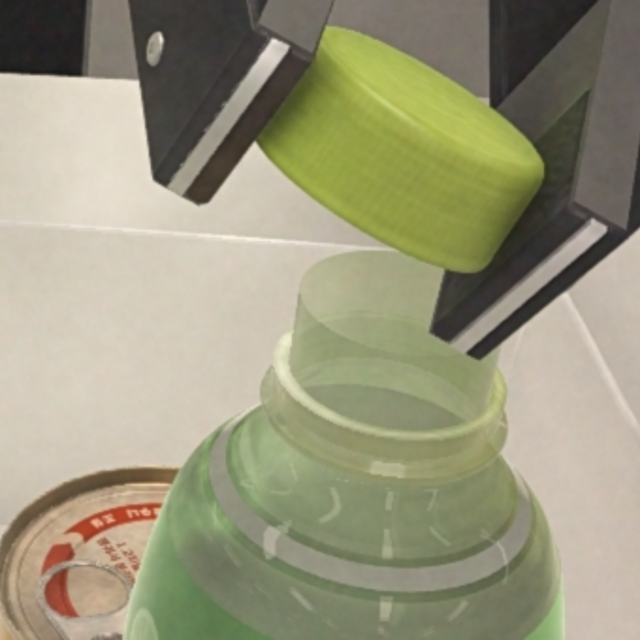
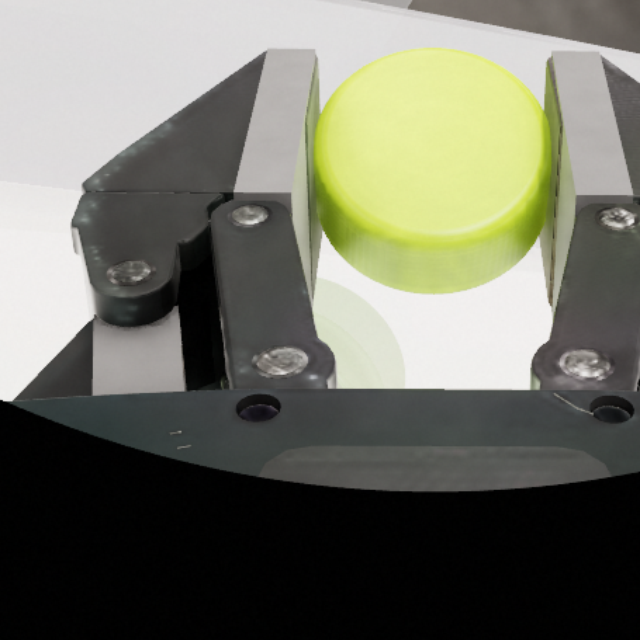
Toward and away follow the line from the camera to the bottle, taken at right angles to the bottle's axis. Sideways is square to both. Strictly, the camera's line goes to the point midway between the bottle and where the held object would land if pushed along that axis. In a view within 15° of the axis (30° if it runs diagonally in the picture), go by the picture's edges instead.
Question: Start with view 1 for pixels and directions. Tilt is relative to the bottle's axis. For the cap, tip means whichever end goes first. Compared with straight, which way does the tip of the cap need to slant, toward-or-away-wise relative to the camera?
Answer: Away from the camera

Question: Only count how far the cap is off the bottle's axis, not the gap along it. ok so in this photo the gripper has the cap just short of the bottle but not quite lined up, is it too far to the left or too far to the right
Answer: too far to the left

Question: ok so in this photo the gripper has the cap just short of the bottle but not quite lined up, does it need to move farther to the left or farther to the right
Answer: farther to the right

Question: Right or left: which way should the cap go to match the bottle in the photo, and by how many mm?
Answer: Right, 6.0 mm

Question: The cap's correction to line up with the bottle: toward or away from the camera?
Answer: Away

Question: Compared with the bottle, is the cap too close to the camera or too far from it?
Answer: Too close

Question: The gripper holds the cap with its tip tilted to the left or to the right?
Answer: The tip is tilted to the left.

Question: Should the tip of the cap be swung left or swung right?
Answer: It should be swung right.

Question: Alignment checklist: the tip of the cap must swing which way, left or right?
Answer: right
